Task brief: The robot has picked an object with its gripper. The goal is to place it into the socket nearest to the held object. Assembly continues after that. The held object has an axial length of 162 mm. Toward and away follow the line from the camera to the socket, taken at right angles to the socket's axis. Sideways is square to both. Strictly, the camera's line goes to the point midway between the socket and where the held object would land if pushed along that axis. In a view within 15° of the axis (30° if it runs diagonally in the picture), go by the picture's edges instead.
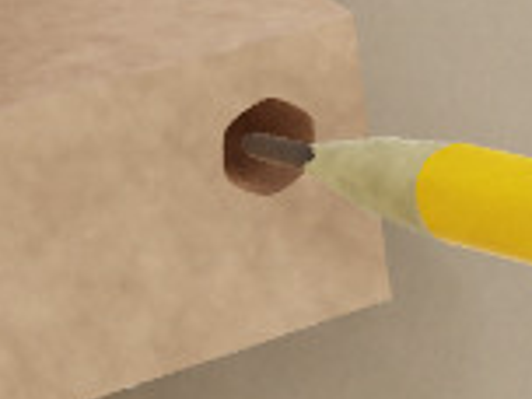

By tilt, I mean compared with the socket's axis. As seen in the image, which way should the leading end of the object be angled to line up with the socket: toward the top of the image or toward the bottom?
top

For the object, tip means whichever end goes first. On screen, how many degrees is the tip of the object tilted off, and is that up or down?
12°, down

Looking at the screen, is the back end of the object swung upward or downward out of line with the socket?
upward

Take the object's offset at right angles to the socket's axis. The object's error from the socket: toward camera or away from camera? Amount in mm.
Toward camera, 3.7 mm.

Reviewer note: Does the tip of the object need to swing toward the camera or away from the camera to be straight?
The tip needs to swing 4° away from the camera.

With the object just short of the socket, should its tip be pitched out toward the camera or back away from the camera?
Back away from the camera

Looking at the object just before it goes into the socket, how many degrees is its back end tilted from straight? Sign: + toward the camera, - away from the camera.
-4°
